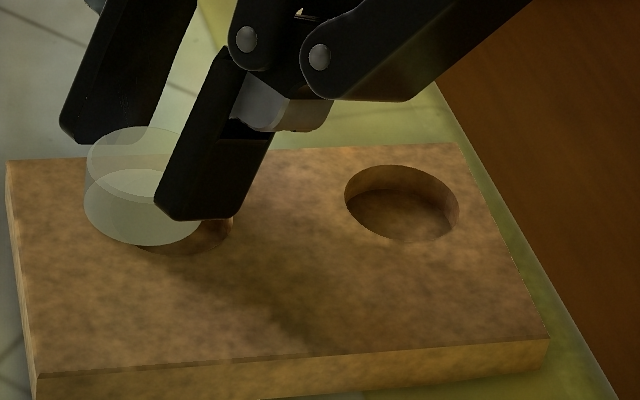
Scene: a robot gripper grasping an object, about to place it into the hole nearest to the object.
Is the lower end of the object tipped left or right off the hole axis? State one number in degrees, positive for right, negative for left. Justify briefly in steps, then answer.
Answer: Lower end at (144,206)
10 mm back along its center line: (147,171)
If it were straight, that would be at (147,172)
The difference has a component of 0.3 px right
At about 4.56 px/mm, that's 0.3 / 4.56 = 0.1 mm
Its top leans asin(0.1 / 10) = 1° that way, so its lower end points left
Answer: -1
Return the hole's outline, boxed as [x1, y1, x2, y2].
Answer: [110, 174, 233, 255]
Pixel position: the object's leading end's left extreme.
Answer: (83,199)
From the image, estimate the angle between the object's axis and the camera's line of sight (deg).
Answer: 50°
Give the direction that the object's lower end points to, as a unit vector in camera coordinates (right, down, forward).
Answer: [-0.15, 0.77, 0.62]
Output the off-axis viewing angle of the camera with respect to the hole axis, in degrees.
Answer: 49°
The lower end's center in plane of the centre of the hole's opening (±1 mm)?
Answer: Yes
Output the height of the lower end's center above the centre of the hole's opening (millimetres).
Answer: 0.7 mm
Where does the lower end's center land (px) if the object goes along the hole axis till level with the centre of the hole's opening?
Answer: (143,208)
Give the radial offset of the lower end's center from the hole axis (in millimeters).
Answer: 6.5 mm
